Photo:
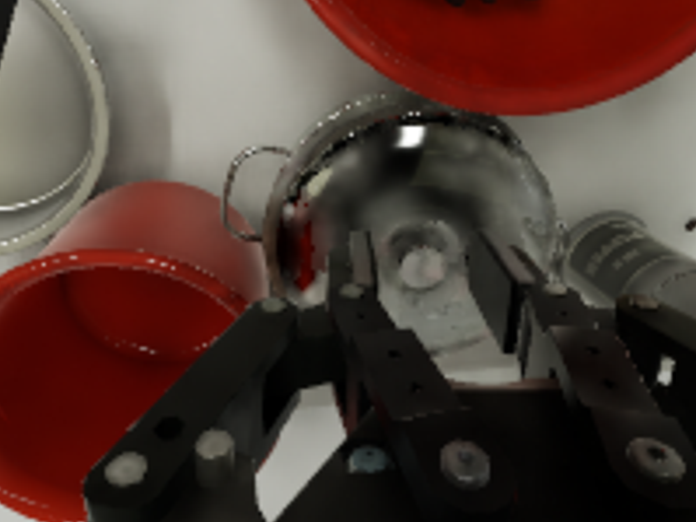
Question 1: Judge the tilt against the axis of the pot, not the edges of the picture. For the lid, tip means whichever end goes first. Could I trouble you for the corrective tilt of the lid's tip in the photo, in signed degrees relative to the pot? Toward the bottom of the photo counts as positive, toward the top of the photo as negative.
+6°

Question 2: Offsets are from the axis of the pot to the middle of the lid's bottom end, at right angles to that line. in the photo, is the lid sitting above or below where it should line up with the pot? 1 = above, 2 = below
2

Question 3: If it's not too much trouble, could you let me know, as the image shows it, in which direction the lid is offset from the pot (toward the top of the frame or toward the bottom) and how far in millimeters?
Toward the bottom of the frame, 2.1 mm

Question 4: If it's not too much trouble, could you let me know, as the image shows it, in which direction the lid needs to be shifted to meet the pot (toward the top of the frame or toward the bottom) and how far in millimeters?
Toward the top of the frame, 2.1 mm

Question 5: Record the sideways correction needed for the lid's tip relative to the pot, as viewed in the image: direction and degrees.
Left, 6°

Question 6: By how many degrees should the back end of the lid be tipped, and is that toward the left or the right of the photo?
6°, toward the right.

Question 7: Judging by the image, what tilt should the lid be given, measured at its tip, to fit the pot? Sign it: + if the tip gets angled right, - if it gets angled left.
-6°
